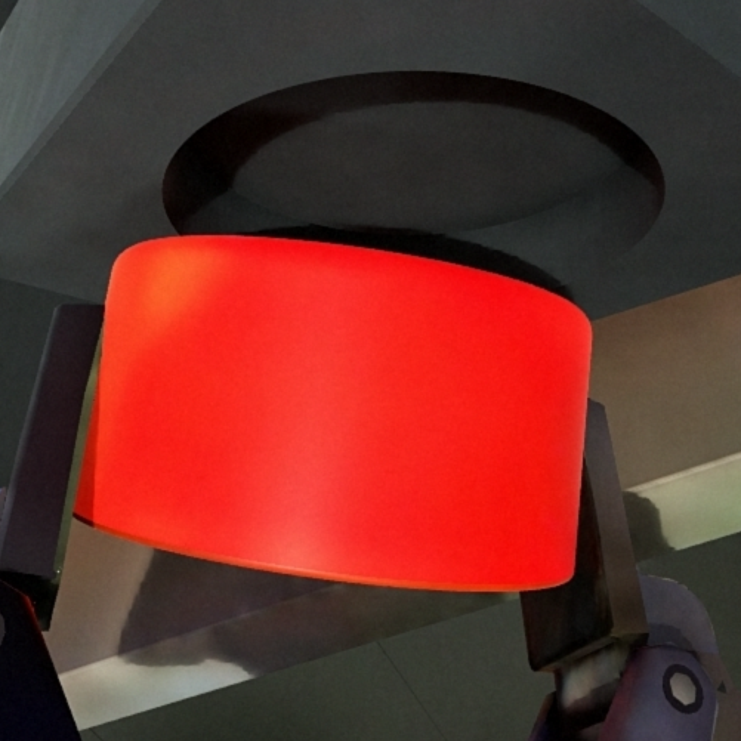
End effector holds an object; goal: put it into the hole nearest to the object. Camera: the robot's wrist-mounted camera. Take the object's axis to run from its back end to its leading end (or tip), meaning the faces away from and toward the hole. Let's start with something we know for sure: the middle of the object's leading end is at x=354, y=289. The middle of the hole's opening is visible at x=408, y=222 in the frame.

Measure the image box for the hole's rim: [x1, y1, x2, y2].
[162, 71, 665, 309]

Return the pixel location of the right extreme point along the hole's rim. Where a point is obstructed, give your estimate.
x=652, y=225

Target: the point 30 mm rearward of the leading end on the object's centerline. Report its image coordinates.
x=326, y=494

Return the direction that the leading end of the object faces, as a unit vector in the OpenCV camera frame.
[0.14, -0.99, 0.08]

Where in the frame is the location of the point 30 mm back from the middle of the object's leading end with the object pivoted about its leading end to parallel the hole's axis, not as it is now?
x=348, y=494

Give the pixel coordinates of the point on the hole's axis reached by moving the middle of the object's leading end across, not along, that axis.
x=408, y=278

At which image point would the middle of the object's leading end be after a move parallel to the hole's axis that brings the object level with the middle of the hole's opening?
x=356, y=234

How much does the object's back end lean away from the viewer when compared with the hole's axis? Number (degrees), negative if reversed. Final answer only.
+14

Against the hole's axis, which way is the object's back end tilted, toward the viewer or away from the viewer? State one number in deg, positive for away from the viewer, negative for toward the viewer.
+14

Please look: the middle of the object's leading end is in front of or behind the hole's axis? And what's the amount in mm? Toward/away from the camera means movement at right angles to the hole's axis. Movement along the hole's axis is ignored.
Behind, 4.2 mm

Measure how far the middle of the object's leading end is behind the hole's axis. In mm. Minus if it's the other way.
+4.2

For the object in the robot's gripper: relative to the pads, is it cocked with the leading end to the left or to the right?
Left

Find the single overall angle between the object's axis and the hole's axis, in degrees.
15 deg
